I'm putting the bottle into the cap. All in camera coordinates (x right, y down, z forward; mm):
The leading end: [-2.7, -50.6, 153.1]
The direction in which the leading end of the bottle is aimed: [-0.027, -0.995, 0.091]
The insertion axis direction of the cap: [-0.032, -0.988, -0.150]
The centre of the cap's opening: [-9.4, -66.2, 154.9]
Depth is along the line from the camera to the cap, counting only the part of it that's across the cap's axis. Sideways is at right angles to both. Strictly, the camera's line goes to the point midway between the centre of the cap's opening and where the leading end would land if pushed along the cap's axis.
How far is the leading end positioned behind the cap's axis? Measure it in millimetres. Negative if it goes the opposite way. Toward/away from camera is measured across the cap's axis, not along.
-4
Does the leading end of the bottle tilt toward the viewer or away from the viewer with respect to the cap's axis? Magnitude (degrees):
Away, 13.9°
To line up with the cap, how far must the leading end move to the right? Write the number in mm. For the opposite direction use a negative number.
-6
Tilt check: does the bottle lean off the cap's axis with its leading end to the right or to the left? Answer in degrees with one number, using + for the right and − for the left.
0.6
